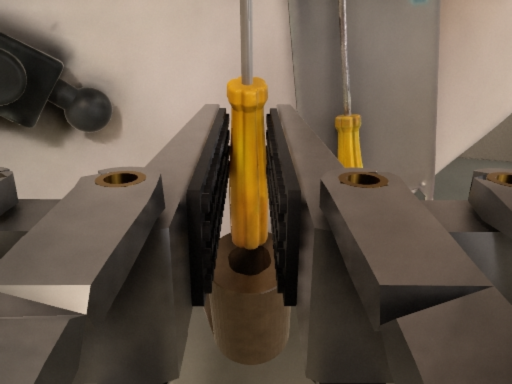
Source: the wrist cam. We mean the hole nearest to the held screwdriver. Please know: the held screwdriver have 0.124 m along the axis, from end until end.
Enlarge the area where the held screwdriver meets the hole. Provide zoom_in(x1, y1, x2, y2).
zoom_in(130, 110, 330, 310)
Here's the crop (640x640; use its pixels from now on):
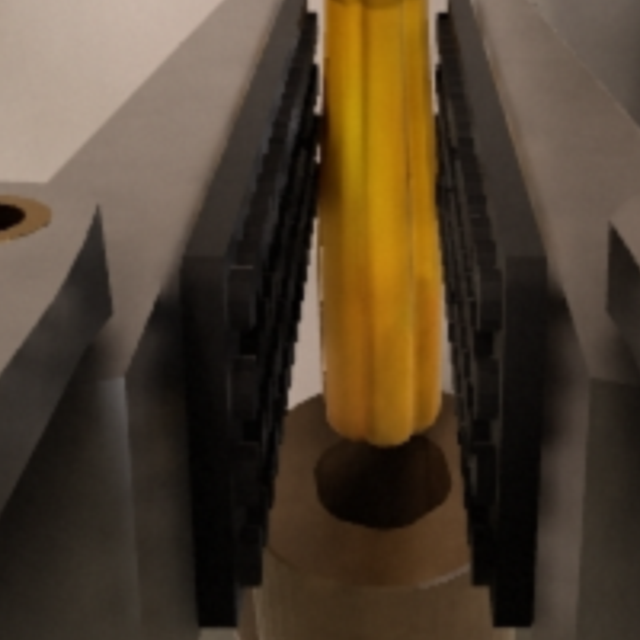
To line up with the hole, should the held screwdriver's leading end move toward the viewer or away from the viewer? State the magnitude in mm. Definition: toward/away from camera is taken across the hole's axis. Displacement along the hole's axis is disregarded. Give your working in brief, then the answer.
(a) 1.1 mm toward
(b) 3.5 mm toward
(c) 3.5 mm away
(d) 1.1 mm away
Leading end at (381, 415), hole at (382, 476)
Gap along the axis ≈ 5.8 mm
Pushed straight in, it lands at (382, 452)
Its miss has a component of 23.5 px away from the viewer
Scale that way ≈ 6.68 px/mm
Offset = 23.5 / 6.68 = 3.5 mm
Answer: b
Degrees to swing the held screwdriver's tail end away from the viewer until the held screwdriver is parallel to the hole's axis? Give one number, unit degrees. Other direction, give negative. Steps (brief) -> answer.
Leading end at (381, 415)
30 mm back along its center line: (377, 189)
If it were straight, that would be at (375, 191)
The difference has a component of 2.1 px away from the viewer
At about 6.13 px/mm, that's 2.1 / 6.13 = 0.3 mm
Its tail end leans asin(0.3 / 30) = 1° that way, so its leading end points toward the viewer
Answer: -1
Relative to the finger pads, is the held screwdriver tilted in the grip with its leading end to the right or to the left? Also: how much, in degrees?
right, 1 degree
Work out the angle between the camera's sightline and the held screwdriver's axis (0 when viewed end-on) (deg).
46 degrees
